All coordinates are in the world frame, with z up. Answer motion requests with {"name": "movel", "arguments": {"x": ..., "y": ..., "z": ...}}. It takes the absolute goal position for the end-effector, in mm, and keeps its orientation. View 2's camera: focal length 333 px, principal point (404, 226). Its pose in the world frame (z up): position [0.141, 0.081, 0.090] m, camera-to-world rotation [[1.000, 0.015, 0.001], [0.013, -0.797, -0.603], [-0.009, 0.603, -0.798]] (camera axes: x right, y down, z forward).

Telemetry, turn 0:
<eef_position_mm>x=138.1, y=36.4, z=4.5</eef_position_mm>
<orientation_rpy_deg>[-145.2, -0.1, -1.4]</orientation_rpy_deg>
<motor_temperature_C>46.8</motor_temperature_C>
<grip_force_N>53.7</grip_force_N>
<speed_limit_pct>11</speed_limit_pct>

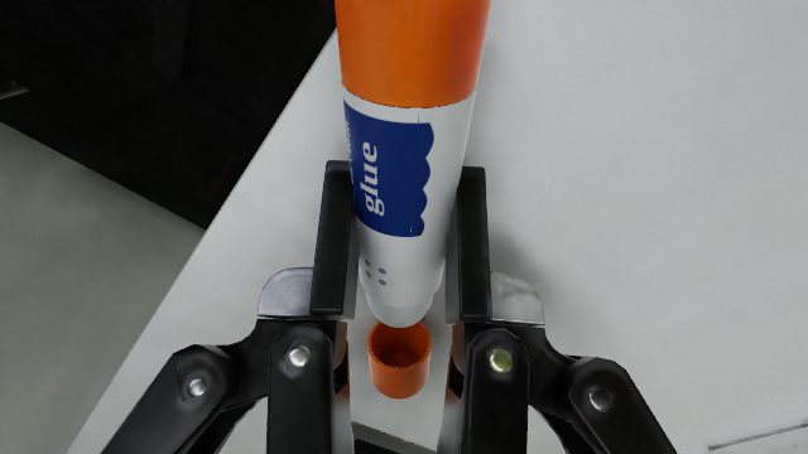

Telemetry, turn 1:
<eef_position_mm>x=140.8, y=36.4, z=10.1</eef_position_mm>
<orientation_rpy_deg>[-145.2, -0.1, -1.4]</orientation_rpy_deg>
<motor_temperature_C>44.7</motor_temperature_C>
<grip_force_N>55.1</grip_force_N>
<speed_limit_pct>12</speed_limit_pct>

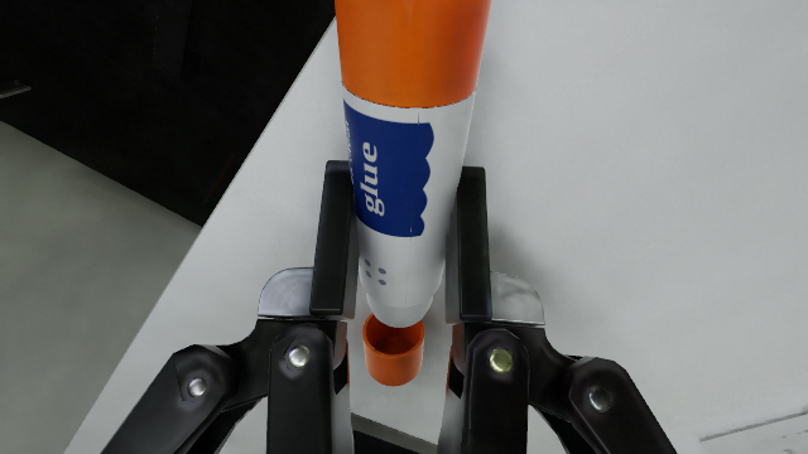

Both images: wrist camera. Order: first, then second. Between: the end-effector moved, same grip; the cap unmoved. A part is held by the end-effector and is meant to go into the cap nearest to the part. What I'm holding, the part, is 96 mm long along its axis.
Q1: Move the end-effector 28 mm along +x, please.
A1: {"name": "movel", "arguments": {"x": 168.8, "y": 36.4, "z": 10.1}}

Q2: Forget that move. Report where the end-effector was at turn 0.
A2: x=138.1, y=36.4, z=4.5
